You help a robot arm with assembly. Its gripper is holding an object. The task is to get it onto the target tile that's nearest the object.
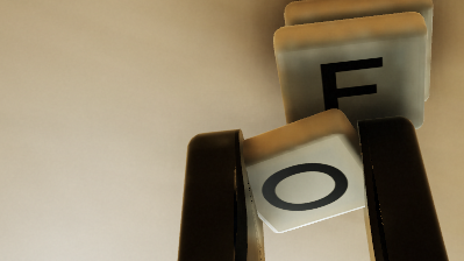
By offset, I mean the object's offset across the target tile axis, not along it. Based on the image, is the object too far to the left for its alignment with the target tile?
Yes

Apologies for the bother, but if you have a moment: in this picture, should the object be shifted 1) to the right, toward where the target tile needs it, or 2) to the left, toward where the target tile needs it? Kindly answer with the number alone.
1

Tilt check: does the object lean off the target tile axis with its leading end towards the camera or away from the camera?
Towards

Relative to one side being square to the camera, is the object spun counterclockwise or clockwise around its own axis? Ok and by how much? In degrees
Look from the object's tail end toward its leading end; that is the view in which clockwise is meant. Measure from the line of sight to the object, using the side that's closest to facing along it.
22° counterclockwise

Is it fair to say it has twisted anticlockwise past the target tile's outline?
Yes

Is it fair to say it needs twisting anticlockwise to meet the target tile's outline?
No

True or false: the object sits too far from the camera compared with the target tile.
True

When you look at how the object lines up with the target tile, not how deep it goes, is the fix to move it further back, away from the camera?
No

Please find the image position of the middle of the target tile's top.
(354, 92)

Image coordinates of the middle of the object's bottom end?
(303, 163)

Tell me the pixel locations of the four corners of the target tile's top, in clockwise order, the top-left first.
(272, 45), (430, 27), (425, 132), (289, 148)

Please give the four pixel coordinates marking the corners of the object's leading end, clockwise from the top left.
(210, 147), (339, 101), (389, 177), (273, 213)

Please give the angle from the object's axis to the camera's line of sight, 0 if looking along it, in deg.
54

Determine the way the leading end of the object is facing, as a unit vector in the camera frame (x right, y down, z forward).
[-0.06, -0.70, 0.72]

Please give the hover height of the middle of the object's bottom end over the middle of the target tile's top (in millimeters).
1.0

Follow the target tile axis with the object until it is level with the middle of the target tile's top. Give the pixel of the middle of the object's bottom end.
(303, 157)
